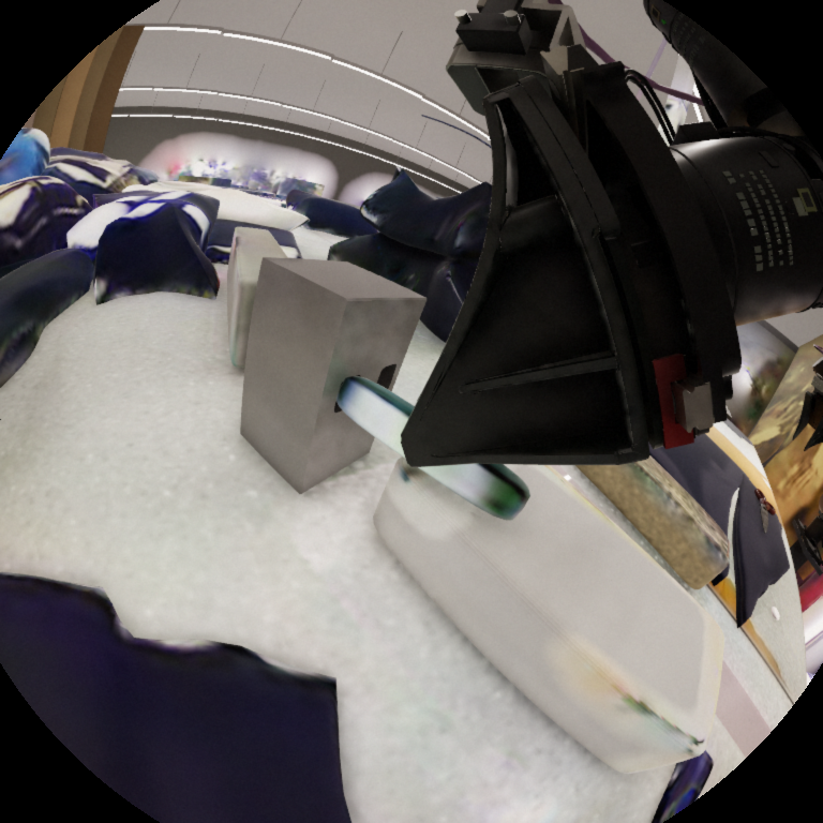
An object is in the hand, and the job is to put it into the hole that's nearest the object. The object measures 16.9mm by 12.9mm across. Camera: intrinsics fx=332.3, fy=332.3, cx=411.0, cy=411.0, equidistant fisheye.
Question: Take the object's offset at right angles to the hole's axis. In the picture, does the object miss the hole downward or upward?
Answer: It misses upward in the picture.
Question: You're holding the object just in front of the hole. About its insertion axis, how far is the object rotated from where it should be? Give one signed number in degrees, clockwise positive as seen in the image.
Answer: +15.9°
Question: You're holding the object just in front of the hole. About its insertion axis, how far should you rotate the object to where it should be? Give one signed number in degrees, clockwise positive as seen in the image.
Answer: -15.9°
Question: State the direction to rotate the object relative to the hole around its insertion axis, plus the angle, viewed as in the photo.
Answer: counterclockwise, 15.9°
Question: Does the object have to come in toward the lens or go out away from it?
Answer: out
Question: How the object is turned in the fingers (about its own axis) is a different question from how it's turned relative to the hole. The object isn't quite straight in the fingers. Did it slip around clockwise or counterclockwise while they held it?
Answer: It slipped around clockwise, 11.4 degrees.
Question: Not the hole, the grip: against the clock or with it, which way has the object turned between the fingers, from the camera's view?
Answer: with
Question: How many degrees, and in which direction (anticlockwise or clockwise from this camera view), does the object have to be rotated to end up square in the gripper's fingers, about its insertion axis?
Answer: 11.4°, anticlockwise
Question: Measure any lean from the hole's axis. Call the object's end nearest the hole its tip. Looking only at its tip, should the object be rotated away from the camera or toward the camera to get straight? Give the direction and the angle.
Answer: Away from the camera, 1.6°
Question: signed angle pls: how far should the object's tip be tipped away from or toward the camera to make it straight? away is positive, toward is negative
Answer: +1.6°
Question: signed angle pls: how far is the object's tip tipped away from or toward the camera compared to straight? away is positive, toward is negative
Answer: -1.6°
